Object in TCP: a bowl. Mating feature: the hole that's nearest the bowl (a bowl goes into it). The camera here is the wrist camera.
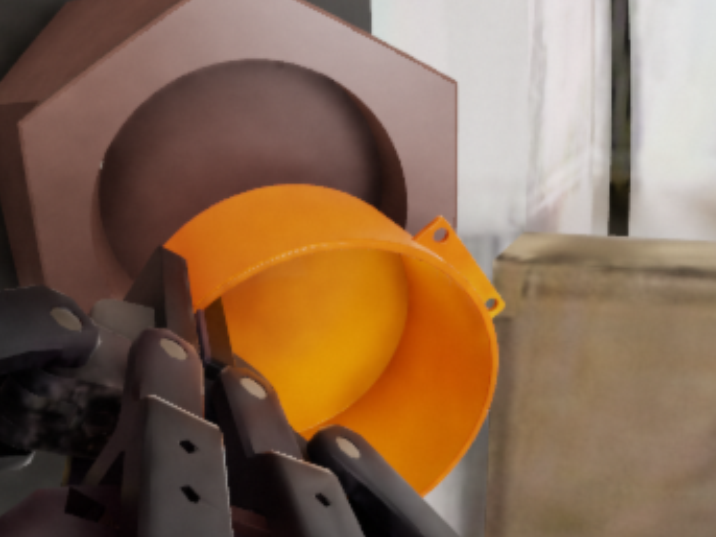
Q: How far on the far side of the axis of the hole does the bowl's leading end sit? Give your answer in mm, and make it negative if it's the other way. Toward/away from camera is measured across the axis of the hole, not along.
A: +24.0
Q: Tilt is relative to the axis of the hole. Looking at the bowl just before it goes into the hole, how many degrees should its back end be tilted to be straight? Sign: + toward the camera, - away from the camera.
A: +7°
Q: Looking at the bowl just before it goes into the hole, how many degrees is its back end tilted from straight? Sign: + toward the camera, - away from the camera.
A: -7°
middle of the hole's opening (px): [251, 221]
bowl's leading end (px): [275, 322]
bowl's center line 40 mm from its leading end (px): [323, 410]
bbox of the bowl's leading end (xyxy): [131, 184, 407, 437]
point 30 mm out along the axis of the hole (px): [265, 261]
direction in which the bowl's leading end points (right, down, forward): [-0.31, -0.46, 0.83]
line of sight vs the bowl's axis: 34 degrees
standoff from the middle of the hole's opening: 13.6 mm
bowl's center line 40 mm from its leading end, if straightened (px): [300, 400]
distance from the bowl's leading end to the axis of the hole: 24.2 mm
